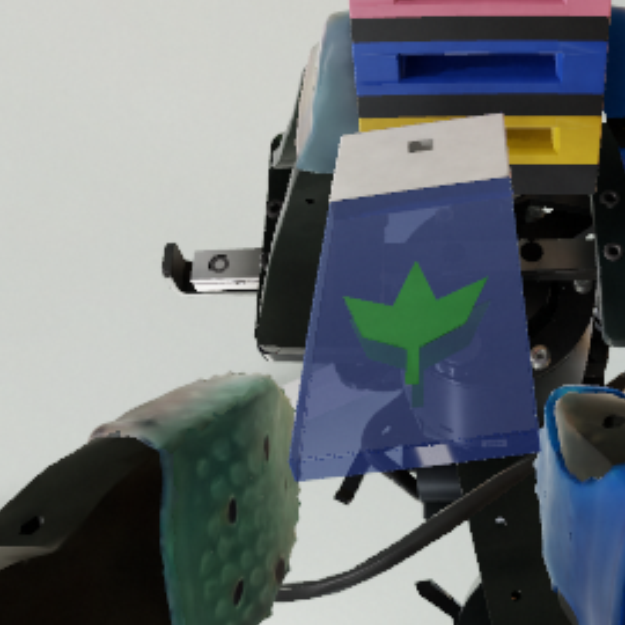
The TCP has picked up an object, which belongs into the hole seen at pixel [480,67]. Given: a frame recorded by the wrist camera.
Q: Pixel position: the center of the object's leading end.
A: [423, 132]

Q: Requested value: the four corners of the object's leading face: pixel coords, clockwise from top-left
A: [341, 134], [503, 111], [505, 131], [345, 153]

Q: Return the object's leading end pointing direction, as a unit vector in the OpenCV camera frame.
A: [-0.08, -0.64, 0.77]

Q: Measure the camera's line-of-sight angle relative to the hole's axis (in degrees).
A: 32.1°

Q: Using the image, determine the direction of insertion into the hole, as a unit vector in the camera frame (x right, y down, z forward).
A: [-0.04, -0.76, 0.64]

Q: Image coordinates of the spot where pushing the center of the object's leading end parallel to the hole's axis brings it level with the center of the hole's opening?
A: [429, 64]

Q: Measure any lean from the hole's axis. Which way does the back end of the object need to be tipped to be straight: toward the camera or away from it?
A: The back end needs to be tipped away from the camera.

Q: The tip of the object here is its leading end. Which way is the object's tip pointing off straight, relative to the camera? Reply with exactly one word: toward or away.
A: away

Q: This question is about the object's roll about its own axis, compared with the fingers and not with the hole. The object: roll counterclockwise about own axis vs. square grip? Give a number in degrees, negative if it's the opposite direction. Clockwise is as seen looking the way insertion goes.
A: +7.3

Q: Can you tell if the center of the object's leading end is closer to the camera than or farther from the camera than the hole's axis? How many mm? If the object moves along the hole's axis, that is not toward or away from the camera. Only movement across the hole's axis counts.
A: 0 mm

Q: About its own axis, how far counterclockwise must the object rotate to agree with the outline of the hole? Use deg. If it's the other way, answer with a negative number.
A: -7.1

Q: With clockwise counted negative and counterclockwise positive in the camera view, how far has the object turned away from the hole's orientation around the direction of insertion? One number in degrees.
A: +7.1°
